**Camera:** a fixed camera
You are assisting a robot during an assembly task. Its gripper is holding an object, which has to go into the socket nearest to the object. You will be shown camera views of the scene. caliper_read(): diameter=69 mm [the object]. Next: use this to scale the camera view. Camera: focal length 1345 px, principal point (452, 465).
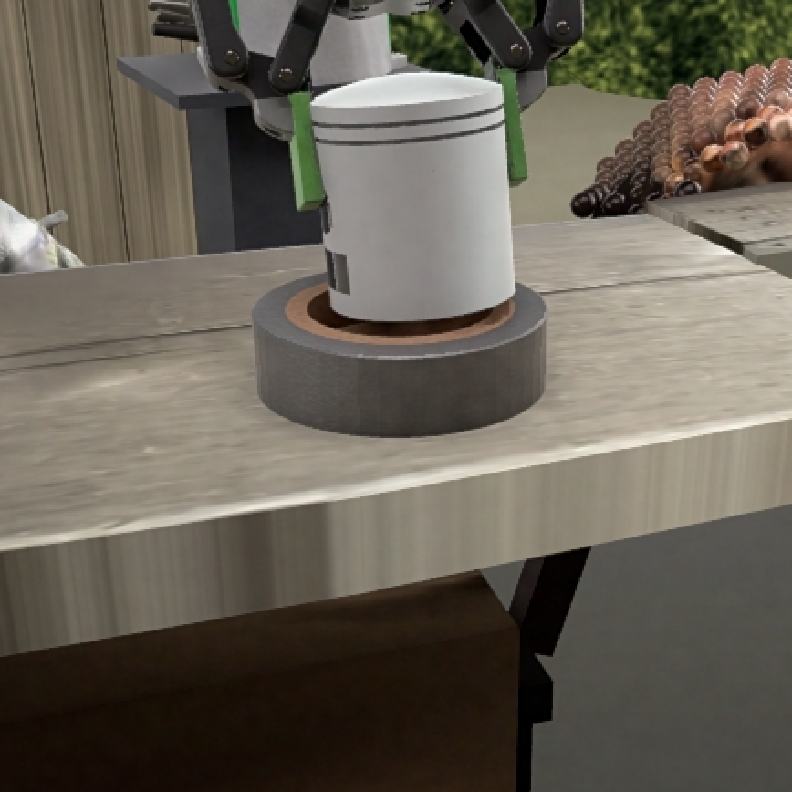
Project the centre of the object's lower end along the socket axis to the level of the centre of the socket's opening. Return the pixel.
(423, 304)

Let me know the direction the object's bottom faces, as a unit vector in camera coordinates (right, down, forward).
[0.08, 0.93, 0.36]

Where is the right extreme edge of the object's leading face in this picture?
(514, 288)

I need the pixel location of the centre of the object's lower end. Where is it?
(423, 295)

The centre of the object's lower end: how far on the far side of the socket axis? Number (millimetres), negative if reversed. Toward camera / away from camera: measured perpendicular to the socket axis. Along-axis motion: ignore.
1.0

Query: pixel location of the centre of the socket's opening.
(400, 305)

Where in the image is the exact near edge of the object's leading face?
(423, 319)

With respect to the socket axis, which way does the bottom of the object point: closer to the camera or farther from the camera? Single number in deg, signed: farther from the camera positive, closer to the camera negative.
-4

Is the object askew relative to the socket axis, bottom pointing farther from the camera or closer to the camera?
closer

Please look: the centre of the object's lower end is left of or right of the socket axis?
right

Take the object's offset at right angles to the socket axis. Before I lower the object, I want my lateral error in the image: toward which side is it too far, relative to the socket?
The right.

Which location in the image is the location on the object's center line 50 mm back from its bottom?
(410, 161)

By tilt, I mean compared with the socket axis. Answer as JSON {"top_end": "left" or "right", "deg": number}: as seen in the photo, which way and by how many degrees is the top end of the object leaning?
{"top_end": "left", "deg": 4}

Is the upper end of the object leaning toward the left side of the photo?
Yes

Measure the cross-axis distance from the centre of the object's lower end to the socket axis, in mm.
8.6 mm
